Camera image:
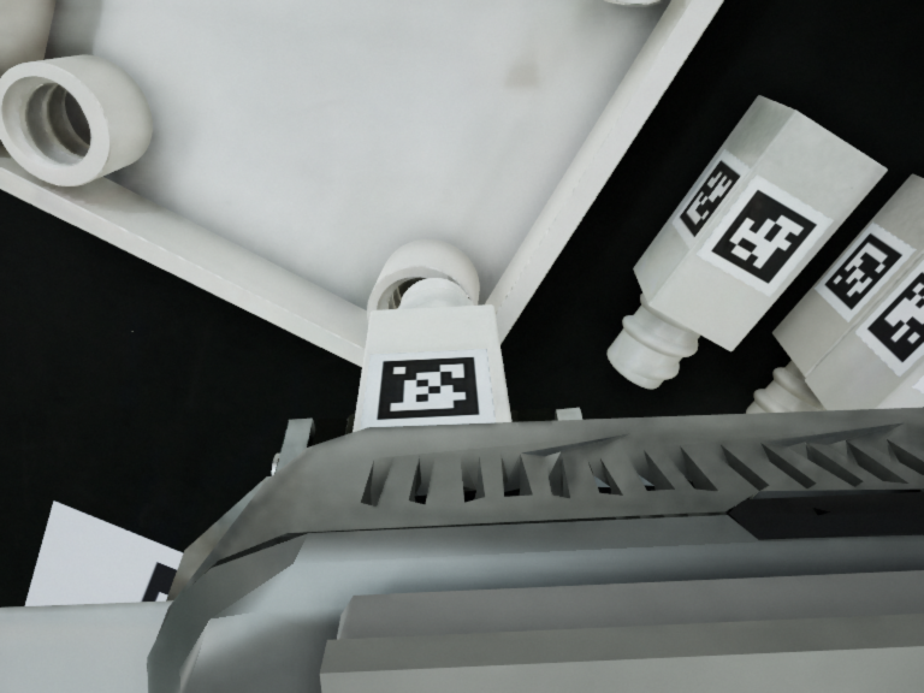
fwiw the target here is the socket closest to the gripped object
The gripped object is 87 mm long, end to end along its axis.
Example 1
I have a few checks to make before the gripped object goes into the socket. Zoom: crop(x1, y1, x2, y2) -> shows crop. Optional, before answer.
crop(230, 190, 510, 470)
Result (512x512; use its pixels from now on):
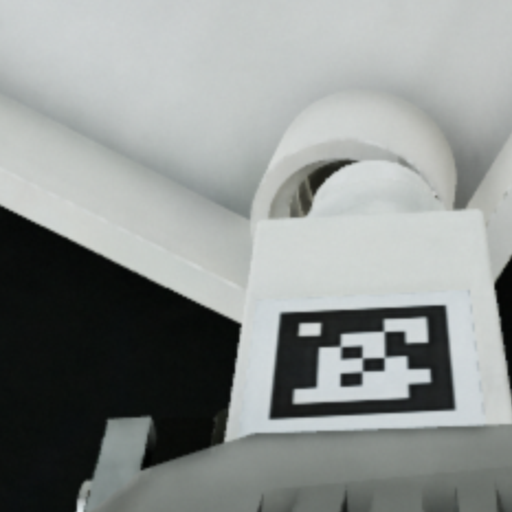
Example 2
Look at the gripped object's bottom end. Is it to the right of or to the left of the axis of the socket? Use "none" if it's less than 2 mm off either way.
right
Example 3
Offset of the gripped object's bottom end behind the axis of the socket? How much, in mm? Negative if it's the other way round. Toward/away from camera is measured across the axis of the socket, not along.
-5.9
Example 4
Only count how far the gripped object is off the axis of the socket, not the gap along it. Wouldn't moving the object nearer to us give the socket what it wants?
No
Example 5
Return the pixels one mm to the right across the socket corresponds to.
6.2
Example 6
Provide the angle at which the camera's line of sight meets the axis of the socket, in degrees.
26.0°
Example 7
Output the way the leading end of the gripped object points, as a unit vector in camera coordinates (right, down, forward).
[-0.04, -0.55, 0.83]
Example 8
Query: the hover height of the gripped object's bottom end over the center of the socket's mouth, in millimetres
4.4 mm
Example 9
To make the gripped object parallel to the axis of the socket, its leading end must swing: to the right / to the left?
right
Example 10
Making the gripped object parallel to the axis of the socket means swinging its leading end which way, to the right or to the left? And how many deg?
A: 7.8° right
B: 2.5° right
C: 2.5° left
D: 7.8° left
A
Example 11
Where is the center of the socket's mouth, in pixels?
(343, 226)
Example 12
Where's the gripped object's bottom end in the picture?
(375, 213)
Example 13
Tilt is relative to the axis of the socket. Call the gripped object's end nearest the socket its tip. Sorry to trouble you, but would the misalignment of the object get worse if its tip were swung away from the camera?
No
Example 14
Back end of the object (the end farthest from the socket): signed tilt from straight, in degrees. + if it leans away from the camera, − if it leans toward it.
4.0°
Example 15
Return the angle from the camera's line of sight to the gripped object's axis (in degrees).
30.1°
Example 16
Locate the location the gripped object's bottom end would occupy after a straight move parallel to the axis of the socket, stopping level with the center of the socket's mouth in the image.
(378, 202)
